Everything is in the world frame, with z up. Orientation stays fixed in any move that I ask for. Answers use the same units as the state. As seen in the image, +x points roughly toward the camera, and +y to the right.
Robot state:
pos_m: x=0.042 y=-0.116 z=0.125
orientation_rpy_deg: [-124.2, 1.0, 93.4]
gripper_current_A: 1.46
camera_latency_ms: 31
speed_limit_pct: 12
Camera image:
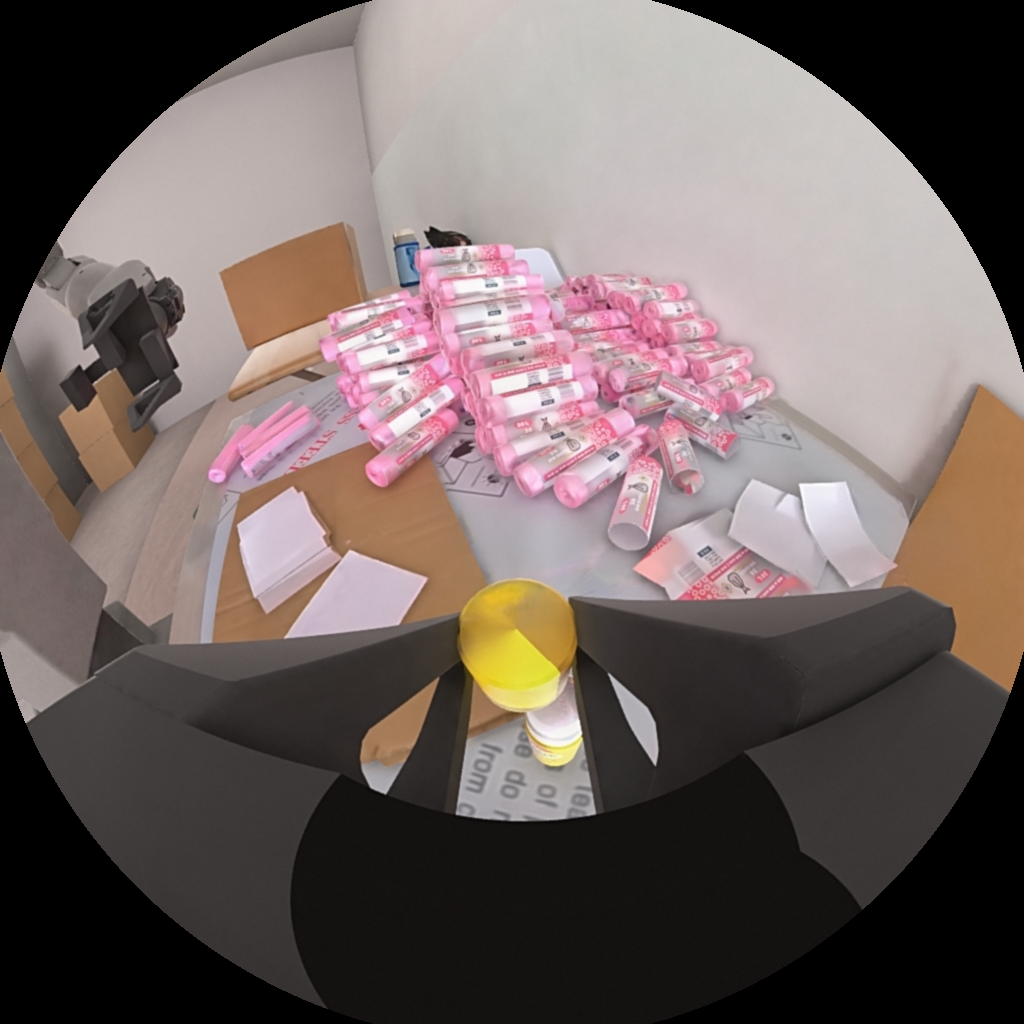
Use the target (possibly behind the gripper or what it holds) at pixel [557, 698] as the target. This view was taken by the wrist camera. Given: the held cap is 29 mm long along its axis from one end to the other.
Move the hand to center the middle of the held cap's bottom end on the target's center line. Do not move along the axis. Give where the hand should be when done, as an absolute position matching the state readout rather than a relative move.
x=0.047 y=-0.106 z=0.125
